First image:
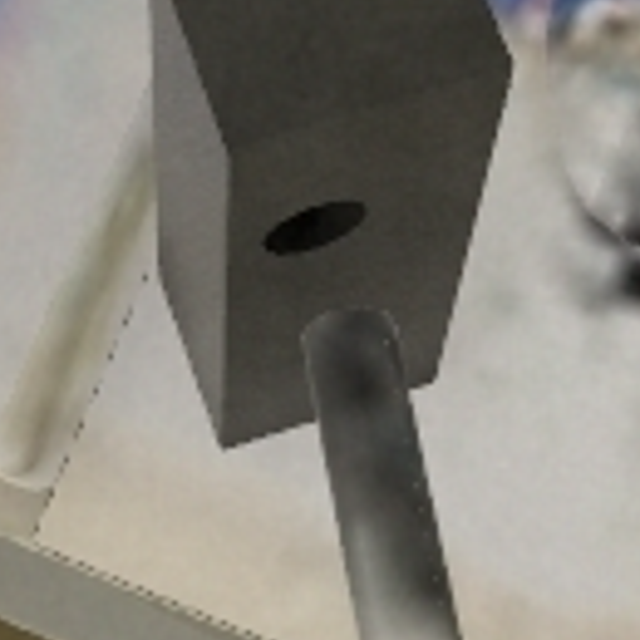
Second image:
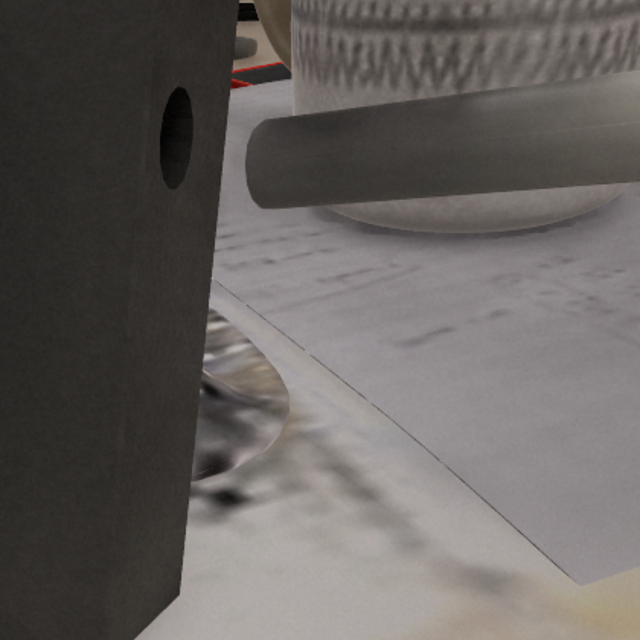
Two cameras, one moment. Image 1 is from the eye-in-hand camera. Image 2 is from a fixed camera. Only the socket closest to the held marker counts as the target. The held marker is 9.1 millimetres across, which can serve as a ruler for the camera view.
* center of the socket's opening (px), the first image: (315, 227)
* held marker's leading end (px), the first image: (347, 325)
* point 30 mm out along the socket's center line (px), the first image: (426, 513)
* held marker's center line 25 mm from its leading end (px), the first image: (395, 567)
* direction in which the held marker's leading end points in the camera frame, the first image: [-0.21, -0.78, 0.59]
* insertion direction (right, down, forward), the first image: [-0.37, -0.81, 0.45]
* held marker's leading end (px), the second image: (260, 166)
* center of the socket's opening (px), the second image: (177, 139)
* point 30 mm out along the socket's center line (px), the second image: (474, 146)
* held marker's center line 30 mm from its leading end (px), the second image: (579, 133)
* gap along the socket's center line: 9.5 mm
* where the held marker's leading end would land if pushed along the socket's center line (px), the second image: (174, 163)
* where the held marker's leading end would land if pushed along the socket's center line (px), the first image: (313, 238)
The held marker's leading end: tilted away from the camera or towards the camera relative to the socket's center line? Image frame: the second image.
away
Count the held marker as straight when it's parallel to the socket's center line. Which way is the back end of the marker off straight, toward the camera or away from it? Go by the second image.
Toward the camera, by 10°.
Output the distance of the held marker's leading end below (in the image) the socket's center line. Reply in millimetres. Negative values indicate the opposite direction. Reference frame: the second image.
+2.5
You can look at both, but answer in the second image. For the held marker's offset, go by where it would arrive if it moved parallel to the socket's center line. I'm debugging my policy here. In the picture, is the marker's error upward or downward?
Downward
